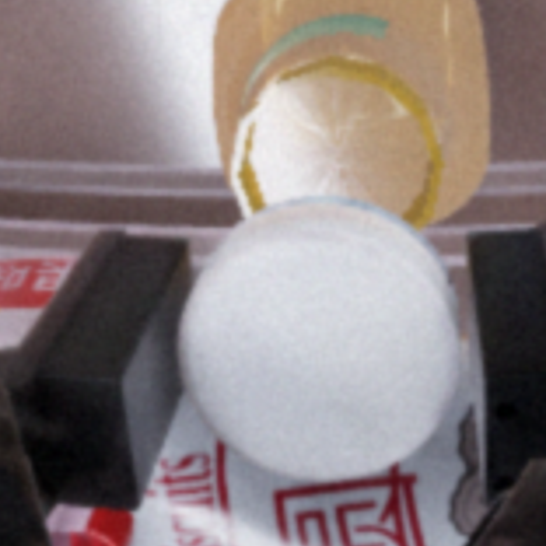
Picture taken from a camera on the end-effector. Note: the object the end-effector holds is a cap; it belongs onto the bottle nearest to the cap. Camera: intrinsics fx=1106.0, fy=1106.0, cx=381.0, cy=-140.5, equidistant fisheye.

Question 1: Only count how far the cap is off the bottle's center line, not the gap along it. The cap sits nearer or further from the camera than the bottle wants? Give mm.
Further, 20 mm.

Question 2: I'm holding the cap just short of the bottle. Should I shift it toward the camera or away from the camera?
I should shift it toward the camera.

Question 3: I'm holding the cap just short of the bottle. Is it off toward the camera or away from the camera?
It's off away from the camera.
